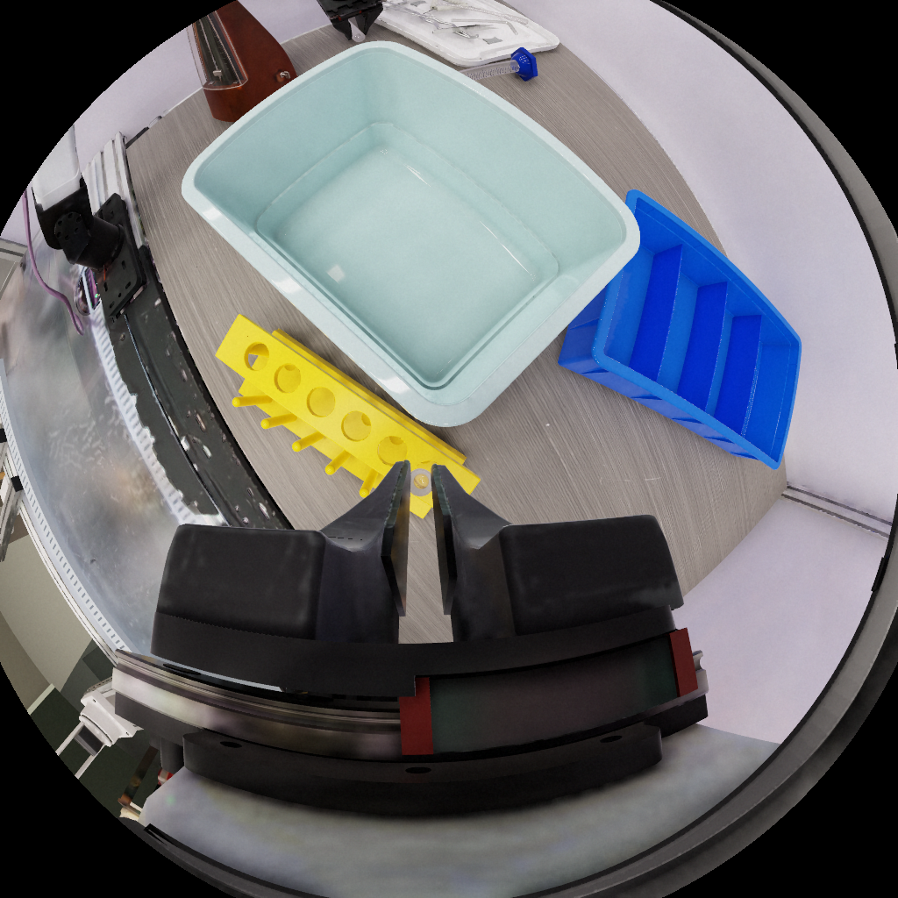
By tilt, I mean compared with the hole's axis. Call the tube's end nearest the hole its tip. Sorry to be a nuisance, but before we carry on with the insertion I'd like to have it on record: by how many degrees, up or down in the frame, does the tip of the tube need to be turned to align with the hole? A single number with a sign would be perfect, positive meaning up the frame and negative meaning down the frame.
+15°

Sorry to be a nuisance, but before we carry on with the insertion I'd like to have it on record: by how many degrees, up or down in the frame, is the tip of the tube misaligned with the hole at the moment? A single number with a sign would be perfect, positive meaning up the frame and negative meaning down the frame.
-15°

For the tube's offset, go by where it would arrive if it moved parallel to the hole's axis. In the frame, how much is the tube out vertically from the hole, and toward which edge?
3.8 mm, toward the top edge

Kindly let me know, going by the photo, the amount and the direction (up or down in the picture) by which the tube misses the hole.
Up, 3.8 mm

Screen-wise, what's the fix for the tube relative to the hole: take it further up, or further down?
Take it further down on the screen.

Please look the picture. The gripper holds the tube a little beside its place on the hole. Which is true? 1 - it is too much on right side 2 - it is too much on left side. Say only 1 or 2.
2
